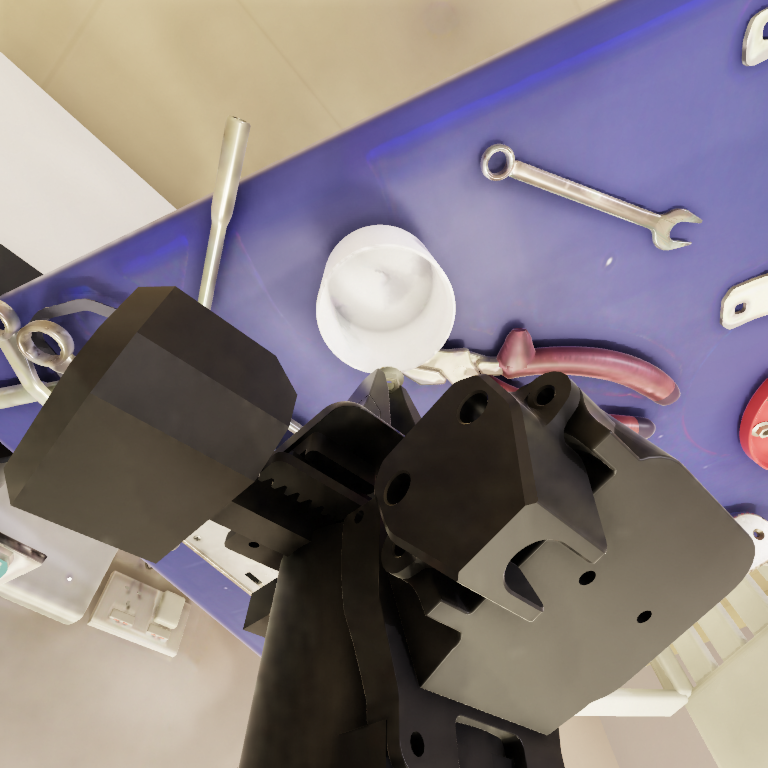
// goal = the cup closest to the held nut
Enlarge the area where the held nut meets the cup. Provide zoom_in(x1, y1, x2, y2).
zoom_in(230, 180, 570, 520)
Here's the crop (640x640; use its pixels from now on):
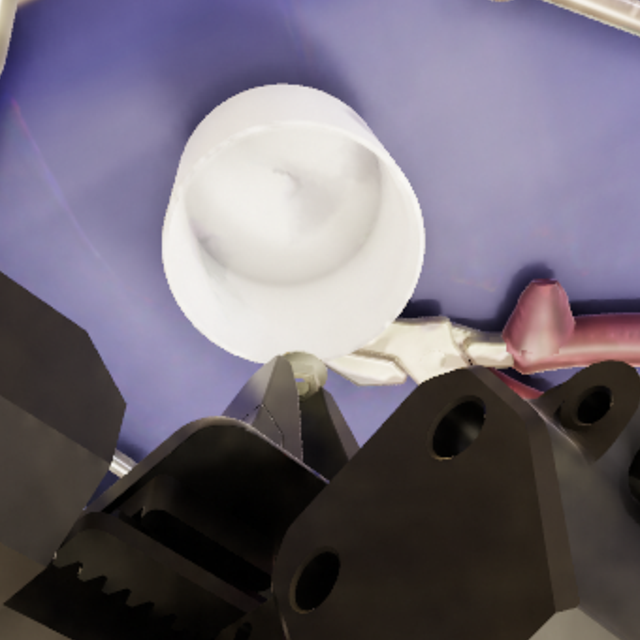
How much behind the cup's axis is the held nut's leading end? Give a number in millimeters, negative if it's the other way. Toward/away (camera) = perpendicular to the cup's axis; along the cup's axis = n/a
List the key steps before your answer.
Leading end at x=298, y=373, cup at x=294, y=254
Gap along the axis ≈ 26.0 mm
Pushed straight in, it lands at x=290, y=320
Its miss has a component of 64.9 px away from the viewer
Scale that way ≈ 3.45 px/mm
Offset = 64.9 / 3.45 = 18.8 mm
Answer: +18.8
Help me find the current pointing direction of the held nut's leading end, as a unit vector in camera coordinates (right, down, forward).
[0.01, -0.62, 0.78]
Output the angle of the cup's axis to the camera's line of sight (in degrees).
25°
